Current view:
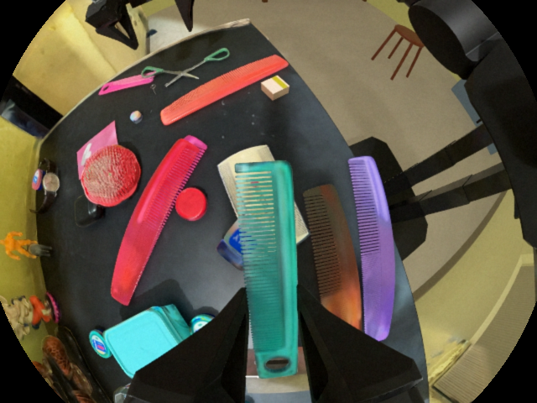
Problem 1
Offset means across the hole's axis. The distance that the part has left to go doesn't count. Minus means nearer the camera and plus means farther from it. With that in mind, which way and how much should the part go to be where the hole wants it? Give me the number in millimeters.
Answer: +20 mm
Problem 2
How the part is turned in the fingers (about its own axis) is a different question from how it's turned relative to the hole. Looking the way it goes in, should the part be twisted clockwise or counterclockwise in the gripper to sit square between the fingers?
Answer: It should be twisted clockwise in the gripper.
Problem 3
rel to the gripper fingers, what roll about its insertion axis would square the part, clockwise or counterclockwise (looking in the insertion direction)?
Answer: clockwise
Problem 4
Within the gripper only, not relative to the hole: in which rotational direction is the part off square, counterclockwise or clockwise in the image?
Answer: Counterclockwise
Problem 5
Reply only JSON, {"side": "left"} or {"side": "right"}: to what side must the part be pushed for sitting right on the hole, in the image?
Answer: {"side": "left"}
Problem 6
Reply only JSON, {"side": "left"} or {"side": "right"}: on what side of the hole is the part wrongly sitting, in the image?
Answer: {"side": "right"}
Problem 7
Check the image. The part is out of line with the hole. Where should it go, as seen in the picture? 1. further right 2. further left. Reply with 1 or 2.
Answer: 2
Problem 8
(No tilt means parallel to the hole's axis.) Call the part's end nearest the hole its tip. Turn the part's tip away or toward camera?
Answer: away
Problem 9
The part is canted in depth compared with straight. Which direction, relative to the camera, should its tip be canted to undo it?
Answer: Away from the camera
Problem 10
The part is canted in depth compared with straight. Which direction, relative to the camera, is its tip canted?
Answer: Toward the camera
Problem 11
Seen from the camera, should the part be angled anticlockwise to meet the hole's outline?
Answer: No
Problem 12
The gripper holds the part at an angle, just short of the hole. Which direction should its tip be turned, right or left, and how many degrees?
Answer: Left, 3 degrees
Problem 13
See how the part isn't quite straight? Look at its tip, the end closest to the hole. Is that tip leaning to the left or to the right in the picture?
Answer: Right
